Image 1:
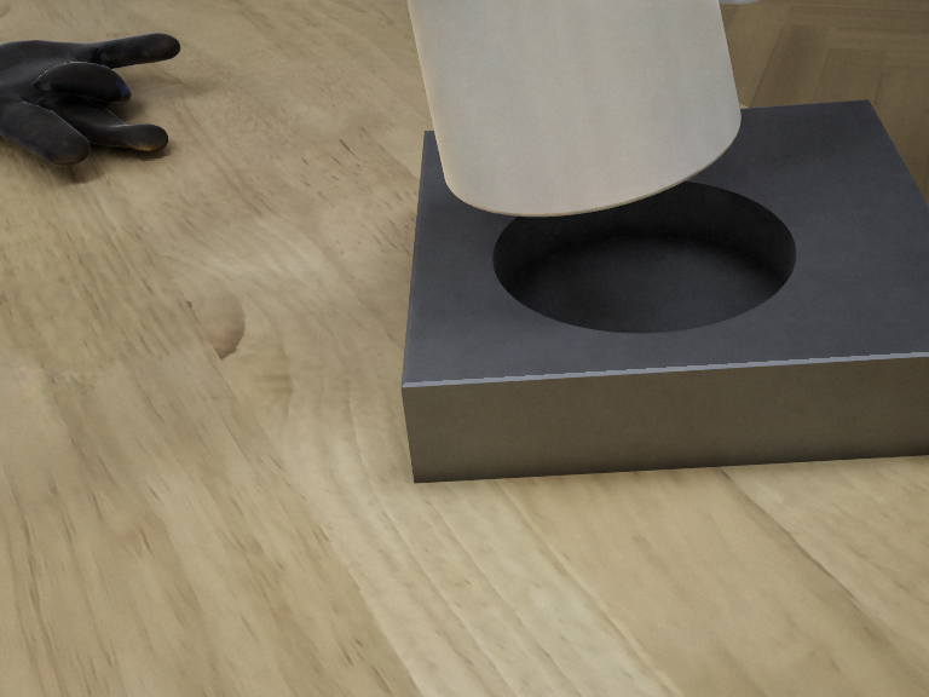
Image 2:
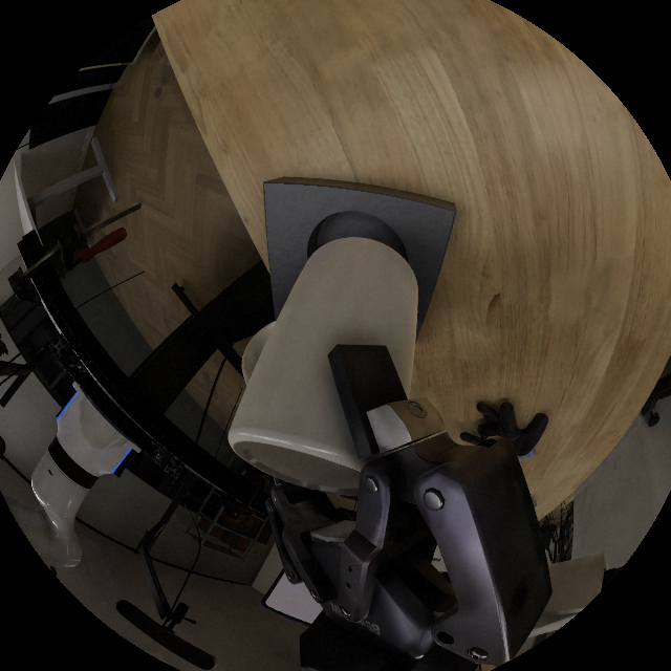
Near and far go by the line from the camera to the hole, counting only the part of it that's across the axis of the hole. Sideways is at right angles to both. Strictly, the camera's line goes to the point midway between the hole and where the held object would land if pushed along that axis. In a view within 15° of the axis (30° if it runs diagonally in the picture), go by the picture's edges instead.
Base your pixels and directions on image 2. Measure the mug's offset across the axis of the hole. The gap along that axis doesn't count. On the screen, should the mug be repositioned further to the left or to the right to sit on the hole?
It should be repositioned further to the left.
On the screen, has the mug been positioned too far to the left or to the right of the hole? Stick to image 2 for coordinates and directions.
It has been positioned too far to the right.
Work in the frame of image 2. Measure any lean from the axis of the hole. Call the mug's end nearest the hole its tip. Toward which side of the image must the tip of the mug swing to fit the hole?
Right
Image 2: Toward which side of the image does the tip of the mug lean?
Left
